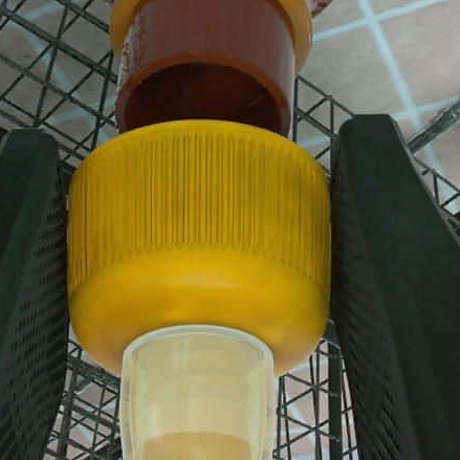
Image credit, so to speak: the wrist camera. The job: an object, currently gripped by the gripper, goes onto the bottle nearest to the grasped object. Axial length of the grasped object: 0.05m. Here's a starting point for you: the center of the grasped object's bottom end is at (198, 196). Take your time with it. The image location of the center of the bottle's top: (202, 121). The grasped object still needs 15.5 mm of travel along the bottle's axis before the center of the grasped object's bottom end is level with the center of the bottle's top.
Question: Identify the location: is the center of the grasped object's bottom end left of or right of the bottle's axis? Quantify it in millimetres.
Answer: 0 mm
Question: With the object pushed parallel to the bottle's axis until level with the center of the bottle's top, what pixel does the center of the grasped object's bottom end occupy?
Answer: (205, 111)
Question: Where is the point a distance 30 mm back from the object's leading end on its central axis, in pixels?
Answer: (200, 427)
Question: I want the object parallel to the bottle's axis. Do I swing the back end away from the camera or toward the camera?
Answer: toward
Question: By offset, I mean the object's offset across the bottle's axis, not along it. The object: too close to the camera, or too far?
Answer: Too close
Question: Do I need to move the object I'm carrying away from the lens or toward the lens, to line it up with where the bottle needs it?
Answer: I need to move it away from the lens.
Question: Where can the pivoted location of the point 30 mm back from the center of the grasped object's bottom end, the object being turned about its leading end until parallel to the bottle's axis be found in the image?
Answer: (182, 407)
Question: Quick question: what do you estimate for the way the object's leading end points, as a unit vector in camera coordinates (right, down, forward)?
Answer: [0.02, -0.80, 0.60]
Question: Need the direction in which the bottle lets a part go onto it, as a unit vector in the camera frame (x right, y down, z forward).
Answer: [0.09, -0.69, 0.72]
